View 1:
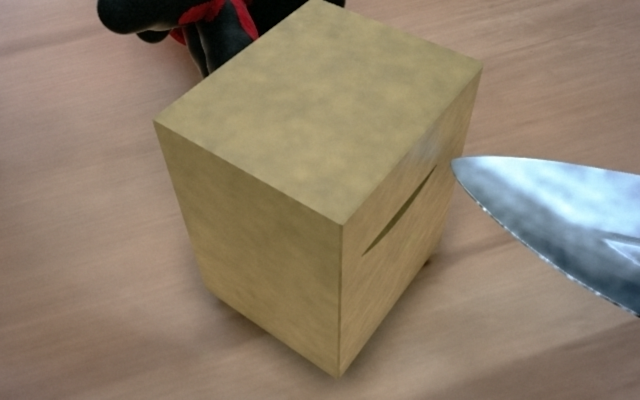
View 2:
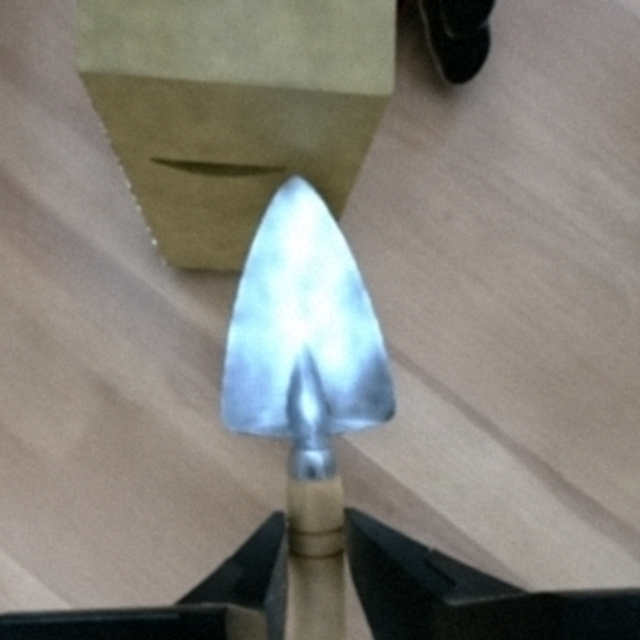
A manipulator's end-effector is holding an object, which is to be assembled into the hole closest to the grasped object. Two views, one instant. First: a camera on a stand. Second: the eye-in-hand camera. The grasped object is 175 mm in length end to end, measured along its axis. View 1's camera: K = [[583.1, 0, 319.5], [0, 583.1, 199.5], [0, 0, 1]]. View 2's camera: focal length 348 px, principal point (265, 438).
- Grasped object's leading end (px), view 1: (450, 161)
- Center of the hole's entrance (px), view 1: (400, 212)
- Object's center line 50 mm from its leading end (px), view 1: (623, 241)
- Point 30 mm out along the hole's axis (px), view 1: (501, 265)
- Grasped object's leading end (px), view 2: (295, 176)
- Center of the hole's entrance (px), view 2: (219, 170)
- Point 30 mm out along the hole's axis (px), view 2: (216, 271)
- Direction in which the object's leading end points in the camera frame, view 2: [-0.06, -1.00, -0.07]
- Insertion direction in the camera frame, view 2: [0.03, -1.00, 0.02]
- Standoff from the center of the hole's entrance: 0.0032 m
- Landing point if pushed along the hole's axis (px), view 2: (295, 165)
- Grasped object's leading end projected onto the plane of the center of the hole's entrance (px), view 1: (440, 157)

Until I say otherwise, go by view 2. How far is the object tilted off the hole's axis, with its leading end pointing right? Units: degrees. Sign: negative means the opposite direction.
-5

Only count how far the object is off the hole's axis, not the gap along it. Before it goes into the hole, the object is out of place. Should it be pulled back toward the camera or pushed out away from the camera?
Pushed out

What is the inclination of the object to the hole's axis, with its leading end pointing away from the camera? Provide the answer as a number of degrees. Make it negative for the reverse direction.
-5

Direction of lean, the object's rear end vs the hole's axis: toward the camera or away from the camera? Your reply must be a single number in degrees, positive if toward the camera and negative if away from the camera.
-5
